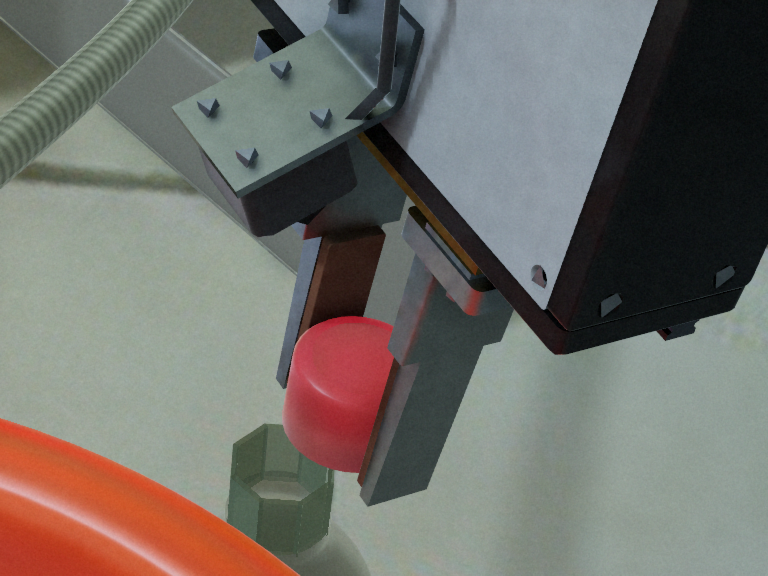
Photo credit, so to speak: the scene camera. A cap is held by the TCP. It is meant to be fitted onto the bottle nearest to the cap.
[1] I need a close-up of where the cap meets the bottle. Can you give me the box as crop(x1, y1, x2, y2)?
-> crop(160, 156, 580, 576)
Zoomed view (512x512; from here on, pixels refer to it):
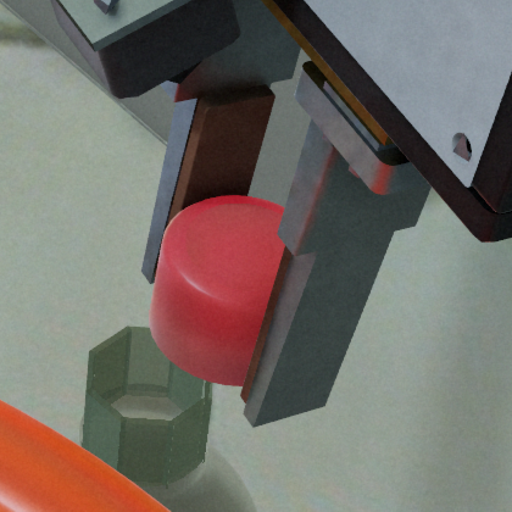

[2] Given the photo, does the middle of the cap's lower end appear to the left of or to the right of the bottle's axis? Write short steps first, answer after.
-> Lower end at [228, 332], bottle at [150, 375]
Gap along the axis ≈ 9.4 mm
Pushed straight on, it lands at [224, 364]
Its miss has a component of 72.7 px to the right
Scale that way ≈ 5.17 px/mm
Offset = 72.7 / 5.17 = 14.1 mm
Final answer: Right

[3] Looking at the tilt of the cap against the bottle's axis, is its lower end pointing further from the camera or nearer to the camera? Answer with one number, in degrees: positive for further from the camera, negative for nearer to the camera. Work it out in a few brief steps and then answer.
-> If it were straight, the cap would be seen about 41° from end-on
It's seen about 45° from end-on
Its top leans 45 - 41 = 4° further from the camera, so its lower end points nearer to the camera
Final answer: -4

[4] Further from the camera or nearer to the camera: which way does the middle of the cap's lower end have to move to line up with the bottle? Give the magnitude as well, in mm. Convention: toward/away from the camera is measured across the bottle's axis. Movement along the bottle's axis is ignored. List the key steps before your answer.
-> Lower end at [228, 332], bottle at [150, 375]
Gap along the axis ≈ 9.4 mm
Pushed straight on, it lands at [224, 364]
Its miss has a component of 19.6 px further from the camera
Scale that way ≈ 3.97 px/mm
Offset = 19.6 / 3.97 = 4.9 mm
Final answer: 4.9 mm nearer

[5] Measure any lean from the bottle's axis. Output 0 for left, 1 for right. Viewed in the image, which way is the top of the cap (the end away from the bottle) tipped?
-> 1
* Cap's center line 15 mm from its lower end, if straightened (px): [235, 280]
